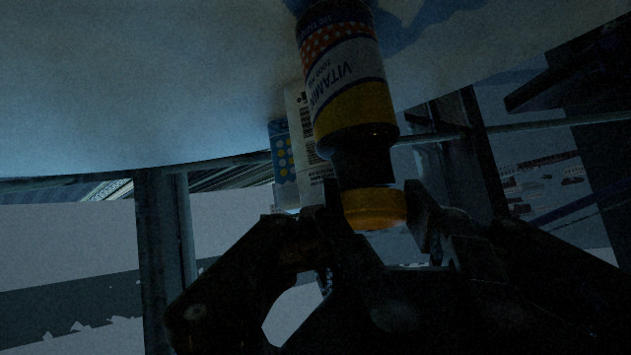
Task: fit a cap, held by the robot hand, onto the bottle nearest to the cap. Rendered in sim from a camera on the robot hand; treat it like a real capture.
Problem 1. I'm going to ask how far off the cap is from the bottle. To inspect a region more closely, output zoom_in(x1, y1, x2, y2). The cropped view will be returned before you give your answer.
zoom_in(310, 140, 440, 270)
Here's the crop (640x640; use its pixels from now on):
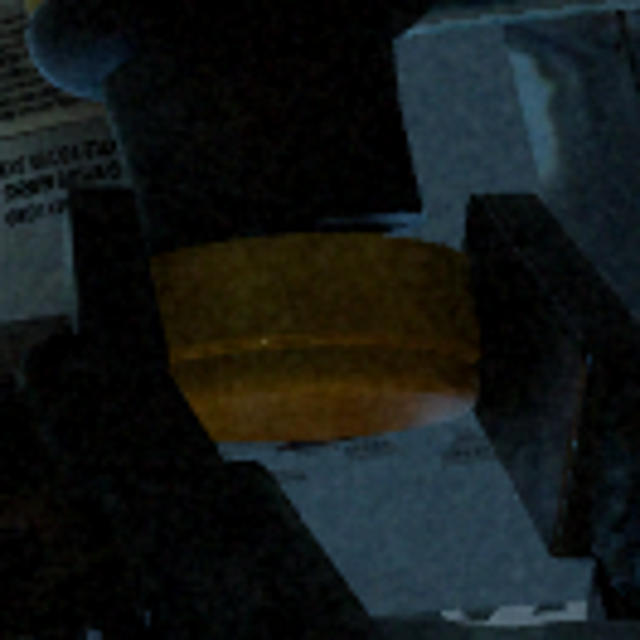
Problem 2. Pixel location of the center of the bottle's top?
(282, 248)
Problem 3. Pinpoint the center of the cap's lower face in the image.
(285, 281)
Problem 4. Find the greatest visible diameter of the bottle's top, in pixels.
290 px
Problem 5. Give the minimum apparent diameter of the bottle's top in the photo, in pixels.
35 px
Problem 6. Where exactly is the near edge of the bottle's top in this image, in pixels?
(279, 229)
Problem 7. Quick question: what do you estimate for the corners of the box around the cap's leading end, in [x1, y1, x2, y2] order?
[105, 233, 472, 320]
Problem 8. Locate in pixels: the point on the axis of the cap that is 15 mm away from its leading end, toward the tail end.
(296, 417)
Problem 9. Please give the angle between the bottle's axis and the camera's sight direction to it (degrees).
83 degrees
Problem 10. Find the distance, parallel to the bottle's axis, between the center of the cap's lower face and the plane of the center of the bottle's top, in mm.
3.7 mm
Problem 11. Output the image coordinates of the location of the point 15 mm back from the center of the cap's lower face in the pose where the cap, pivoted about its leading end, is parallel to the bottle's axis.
(312, 416)
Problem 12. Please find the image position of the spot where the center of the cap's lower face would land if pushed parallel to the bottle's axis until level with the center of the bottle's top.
(279, 248)
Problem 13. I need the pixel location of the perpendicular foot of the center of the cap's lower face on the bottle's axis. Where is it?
(289, 280)
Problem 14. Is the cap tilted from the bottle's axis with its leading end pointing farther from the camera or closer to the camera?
Farther
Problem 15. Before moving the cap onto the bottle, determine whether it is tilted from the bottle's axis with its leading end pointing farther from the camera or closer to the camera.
Farther
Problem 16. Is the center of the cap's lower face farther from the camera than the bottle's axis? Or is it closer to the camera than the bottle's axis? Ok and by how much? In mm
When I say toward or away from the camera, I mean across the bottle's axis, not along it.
Unclear from this view: probably between 13.0 mm closer and 6.0 mm farther. A closer look or another angle would help.
